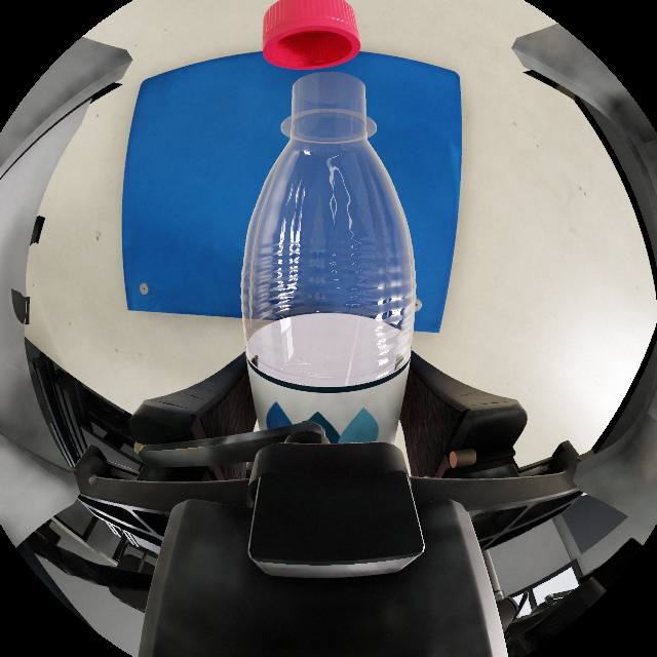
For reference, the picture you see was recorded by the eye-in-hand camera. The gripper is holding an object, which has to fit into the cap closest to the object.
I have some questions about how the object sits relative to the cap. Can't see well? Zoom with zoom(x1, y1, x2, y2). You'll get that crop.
zoom(160, 0, 510, 350)
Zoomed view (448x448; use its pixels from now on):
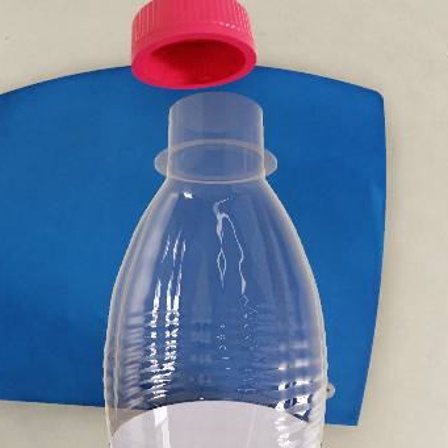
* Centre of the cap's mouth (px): (194, 64)
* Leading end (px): (216, 113)
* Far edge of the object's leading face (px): (216, 132)
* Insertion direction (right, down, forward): [-0.07, -0.88, -0.48]
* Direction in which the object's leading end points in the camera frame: [0.00, -0.93, -0.38]
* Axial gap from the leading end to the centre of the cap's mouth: 13 mm
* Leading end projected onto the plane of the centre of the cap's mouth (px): (212, 77)
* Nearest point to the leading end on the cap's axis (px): (197, 102)
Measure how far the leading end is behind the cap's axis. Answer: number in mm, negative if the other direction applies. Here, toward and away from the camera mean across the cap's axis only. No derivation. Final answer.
+9
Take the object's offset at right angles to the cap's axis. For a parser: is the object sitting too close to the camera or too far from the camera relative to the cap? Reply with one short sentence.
It is too far from the camera.
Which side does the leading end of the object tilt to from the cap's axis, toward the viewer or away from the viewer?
Away
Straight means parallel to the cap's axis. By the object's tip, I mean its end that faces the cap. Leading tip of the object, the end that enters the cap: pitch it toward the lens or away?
Toward the lens
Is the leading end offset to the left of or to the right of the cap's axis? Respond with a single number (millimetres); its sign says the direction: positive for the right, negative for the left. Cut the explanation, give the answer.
+5
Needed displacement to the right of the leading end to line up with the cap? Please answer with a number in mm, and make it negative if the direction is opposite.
-5
